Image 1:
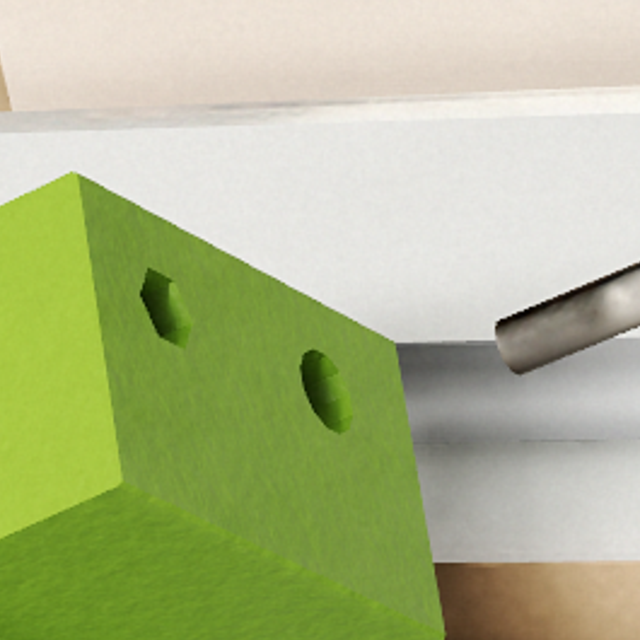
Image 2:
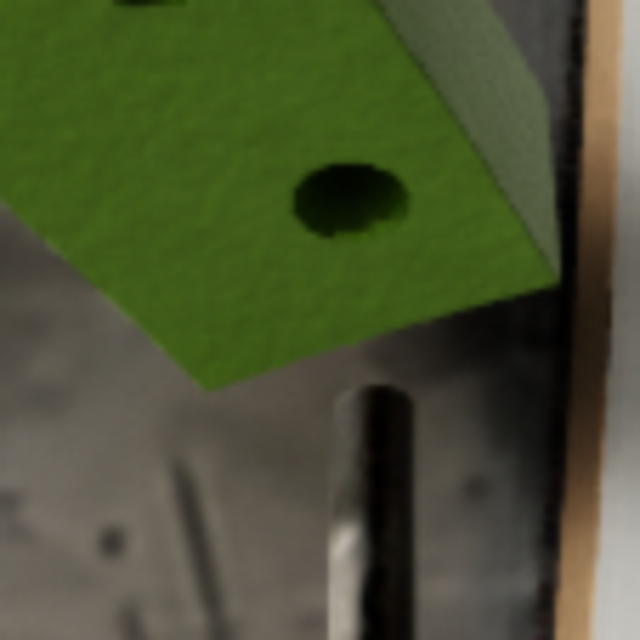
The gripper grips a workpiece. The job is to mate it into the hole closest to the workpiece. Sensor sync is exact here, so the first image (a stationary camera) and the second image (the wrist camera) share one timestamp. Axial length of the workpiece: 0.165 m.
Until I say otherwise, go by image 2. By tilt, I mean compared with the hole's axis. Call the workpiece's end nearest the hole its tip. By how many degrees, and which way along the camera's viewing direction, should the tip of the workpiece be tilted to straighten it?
2° away from the camera

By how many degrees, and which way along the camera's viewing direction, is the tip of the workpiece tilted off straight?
2° toward the camera

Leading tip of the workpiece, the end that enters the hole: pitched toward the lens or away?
Toward the lens

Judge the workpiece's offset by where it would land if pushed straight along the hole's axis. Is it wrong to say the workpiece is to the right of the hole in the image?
No

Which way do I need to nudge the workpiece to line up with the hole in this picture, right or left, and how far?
Left, 2.5 mm

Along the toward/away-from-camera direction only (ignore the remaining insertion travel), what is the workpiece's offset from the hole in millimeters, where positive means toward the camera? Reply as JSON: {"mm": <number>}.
{"mm": -6.2}

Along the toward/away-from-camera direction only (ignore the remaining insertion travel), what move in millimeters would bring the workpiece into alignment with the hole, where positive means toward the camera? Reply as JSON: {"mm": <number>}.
{"mm": 6.2}
